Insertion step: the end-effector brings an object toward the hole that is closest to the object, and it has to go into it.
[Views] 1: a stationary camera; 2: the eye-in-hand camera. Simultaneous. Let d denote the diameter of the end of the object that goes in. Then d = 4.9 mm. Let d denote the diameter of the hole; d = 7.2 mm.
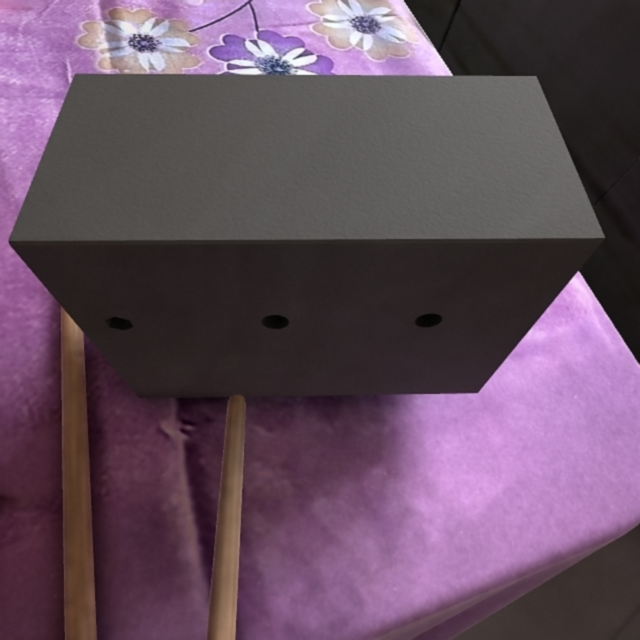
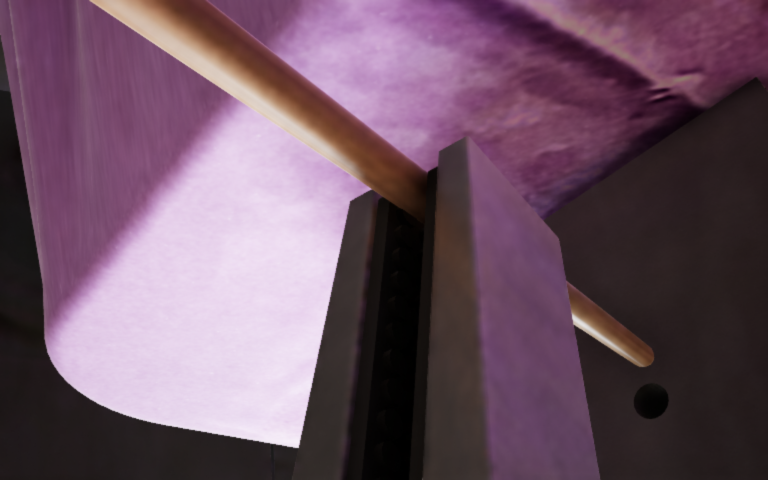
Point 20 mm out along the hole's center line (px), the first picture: (273, 394)
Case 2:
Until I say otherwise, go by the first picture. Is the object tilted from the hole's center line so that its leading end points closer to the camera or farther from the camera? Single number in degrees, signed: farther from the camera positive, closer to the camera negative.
0
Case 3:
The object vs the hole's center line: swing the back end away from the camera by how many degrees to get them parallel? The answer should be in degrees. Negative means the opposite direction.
0
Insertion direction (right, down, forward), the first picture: [-0.02, -0.86, 0.51]
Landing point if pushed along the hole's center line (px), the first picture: (242, 317)
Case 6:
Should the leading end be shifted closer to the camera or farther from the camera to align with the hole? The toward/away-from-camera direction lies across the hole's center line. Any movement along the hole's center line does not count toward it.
Farther
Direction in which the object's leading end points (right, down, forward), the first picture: [-0.02, -0.86, 0.50]
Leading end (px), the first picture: (237, 395)
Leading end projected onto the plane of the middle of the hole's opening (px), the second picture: (692, 391)
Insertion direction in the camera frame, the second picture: [0.61, 0.39, 0.69]
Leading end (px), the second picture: (646, 358)
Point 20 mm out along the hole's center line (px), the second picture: (605, 371)
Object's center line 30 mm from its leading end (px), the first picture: (227, 536)
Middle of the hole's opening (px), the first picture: (275, 322)
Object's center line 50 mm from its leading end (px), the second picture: (497, 250)
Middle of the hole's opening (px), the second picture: (650, 400)
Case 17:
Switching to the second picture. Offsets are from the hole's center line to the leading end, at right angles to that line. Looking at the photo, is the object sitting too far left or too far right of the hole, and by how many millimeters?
Too far right, 9 mm
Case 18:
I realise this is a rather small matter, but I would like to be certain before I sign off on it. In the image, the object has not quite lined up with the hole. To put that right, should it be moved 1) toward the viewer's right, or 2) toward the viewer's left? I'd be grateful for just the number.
2
